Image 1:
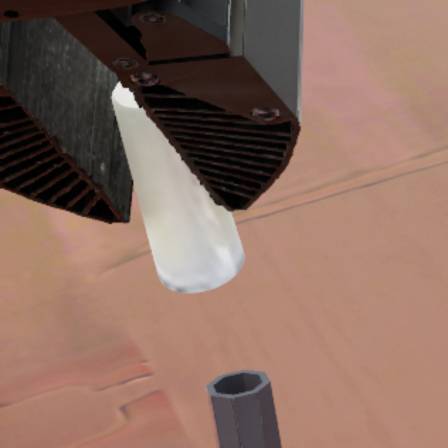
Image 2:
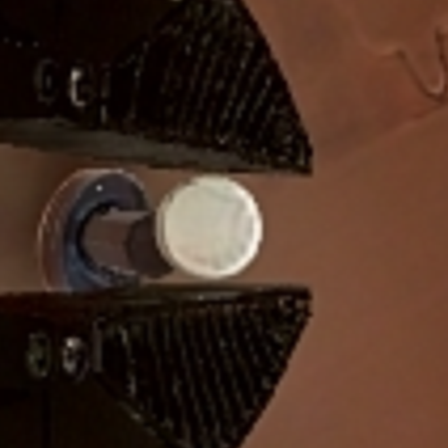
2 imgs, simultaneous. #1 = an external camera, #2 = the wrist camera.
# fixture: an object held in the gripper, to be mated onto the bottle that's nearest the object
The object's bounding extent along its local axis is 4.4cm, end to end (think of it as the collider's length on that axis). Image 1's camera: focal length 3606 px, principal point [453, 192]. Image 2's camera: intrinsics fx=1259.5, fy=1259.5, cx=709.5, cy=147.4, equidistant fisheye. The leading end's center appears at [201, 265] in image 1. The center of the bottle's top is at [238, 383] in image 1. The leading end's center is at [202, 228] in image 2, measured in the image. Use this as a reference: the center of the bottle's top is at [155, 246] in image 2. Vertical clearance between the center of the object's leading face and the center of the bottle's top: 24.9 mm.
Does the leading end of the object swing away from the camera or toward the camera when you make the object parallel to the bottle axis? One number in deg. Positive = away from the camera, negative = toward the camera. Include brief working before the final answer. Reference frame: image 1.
If it were straight, the object would be seen about 68° from end-on
It's seen about 54° from end-on
Its back end leans 68 - 54 = 14° toward the camera, so its leading end points away from the camera
=> -14
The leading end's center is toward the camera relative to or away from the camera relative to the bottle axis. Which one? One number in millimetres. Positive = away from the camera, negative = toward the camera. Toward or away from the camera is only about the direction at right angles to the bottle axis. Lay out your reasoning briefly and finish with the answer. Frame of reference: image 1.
Image 1: leading end at [201, 265], bottle at [238, 383]
Image 2: leading end at [202, 228], bottle at [155, 246]
Let g be the gap along the axis, d the offset away from image 1's camera, and s the offset to the right in image 1
s ≈ -3.0 mm
In image 1 it looks 24.2 mm out along the axis: 0.91 g + 0.41 d = 24.2
In image 2 it looks 8.2 mm out along the axis: 0.25 g + 0.89 d + 0.38 s = 8.2
Solving: g = 25.0 mm, d = 3.5 mm
=> 3.5
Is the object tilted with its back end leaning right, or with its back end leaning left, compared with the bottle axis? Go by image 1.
left
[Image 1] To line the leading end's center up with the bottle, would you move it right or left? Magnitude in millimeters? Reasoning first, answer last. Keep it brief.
Leading end at [201, 265], bottle at [238, 383]
Gap along the axis ≈ 24.9 mm
Pushed straight on, it lands at [221, 379]
Its miss has a component of 15.1 px left
Scale that way ≈ 5.04 px/mm
Offset = 15.1 / 5.04 = 3.0 mm
=> right, 3.0 mm
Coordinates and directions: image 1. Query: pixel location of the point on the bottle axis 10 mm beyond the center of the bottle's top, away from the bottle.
[229, 338]
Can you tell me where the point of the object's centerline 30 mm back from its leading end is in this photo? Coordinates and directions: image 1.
[165, 143]
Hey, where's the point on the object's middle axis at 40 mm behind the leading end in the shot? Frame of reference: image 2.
[210, 228]
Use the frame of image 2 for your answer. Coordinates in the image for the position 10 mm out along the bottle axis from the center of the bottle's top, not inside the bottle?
[168, 247]
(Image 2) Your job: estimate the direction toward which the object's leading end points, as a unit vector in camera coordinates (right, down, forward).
[-0.42, 0.06, 0.91]
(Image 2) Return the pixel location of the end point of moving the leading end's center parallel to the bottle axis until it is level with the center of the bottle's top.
[167, 226]
